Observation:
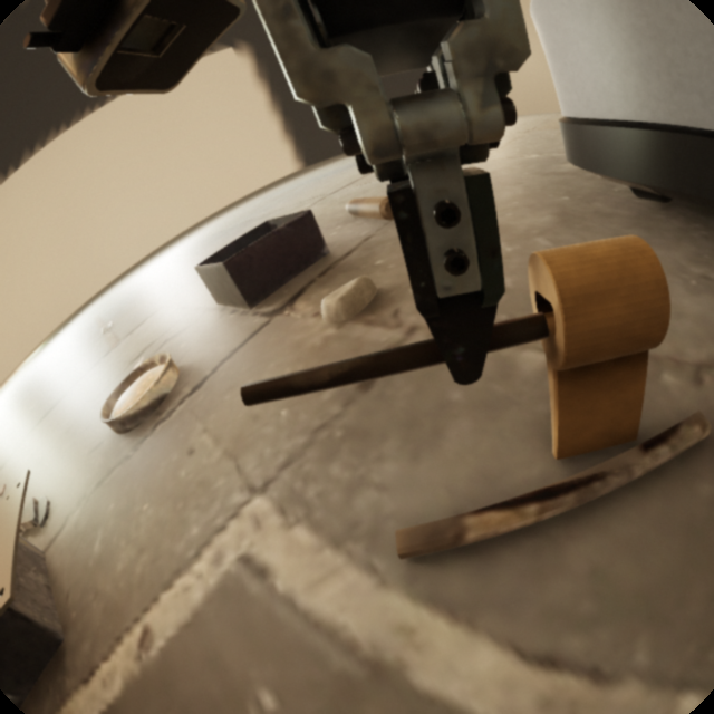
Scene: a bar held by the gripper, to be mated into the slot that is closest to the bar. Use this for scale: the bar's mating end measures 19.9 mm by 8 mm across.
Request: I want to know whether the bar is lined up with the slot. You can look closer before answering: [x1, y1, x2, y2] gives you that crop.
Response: [330, 200, 600, 470]
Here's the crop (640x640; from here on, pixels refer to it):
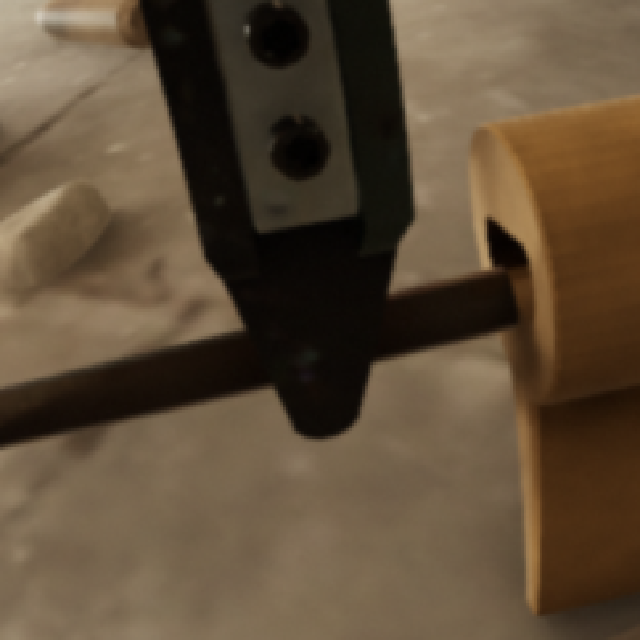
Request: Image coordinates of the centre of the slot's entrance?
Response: (508,265)
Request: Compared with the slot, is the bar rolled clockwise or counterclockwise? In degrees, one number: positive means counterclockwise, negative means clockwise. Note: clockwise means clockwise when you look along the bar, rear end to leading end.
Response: 19
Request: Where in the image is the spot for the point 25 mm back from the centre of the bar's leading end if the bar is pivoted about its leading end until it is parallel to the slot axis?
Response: (316,335)
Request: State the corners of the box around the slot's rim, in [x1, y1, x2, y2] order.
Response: [485, 215, 535, 321]
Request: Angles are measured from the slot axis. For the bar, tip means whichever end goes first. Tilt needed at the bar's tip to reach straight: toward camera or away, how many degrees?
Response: Toward, 5°
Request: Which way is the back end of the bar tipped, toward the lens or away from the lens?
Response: Toward the lens
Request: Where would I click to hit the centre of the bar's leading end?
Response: (494,298)
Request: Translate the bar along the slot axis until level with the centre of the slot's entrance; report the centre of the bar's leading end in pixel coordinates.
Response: (510,295)
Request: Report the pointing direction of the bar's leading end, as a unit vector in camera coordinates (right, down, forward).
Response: [0.94, -0.23, -0.26]
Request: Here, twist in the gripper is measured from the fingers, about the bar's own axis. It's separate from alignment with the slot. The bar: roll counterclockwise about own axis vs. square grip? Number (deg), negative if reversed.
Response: 34
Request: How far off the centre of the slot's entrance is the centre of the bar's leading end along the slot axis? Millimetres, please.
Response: 2.3 mm
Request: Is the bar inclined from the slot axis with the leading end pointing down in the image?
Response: No
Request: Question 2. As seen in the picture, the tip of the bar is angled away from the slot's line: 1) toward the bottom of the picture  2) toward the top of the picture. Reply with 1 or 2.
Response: 2
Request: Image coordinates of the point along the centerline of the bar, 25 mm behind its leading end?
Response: (318,341)
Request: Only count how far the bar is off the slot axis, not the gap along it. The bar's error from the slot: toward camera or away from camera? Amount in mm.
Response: Away from camera, 2.9 mm.
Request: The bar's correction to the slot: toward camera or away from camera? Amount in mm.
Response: Toward camera, 2.9 mm.
